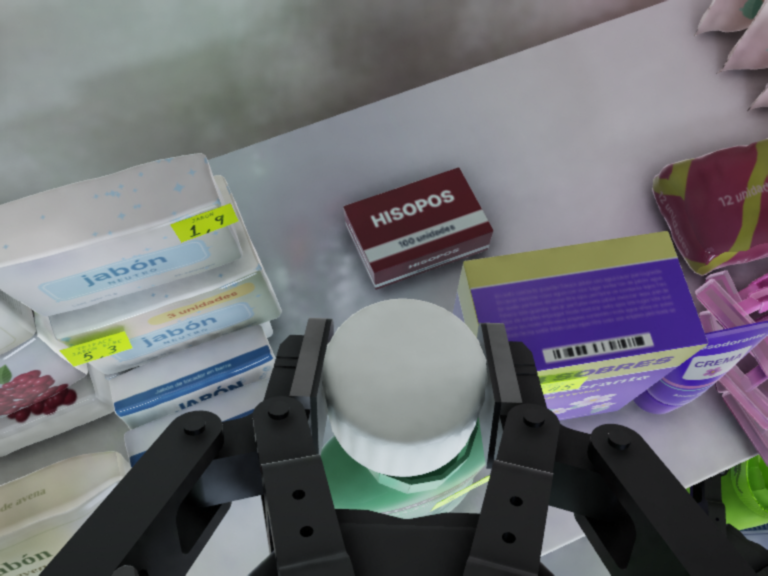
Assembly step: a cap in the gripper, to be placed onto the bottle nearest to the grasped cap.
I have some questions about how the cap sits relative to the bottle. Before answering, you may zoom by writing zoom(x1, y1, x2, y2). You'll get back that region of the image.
zoom(260, 300, 510, 550)
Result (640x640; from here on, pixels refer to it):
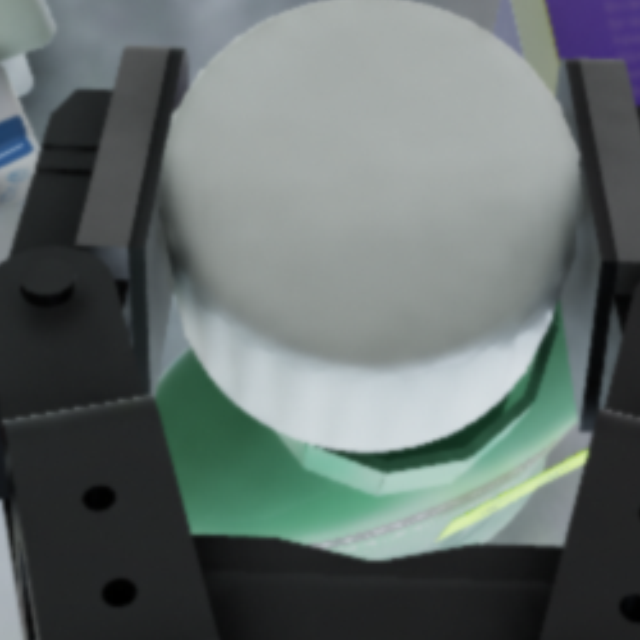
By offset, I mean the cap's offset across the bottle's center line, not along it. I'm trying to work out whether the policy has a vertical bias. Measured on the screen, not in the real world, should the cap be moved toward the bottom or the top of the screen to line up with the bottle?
Bottom
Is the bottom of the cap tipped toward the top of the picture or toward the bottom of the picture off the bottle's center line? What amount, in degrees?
5° down
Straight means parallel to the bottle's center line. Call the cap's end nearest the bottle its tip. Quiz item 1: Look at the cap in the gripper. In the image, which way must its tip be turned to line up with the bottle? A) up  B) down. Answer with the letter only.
A
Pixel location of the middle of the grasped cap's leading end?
(363, 272)
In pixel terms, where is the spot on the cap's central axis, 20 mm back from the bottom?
(369, 218)
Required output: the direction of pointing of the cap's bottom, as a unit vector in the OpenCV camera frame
[-0.01, 0.43, 0.90]
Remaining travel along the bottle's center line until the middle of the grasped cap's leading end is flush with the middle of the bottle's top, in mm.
Unclear when looking along the axis: probably 3 to 25 mm. A look from the side would help.
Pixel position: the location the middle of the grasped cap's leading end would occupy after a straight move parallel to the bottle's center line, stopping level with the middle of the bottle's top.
(361, 281)
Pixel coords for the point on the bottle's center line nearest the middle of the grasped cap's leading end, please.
(401, 301)
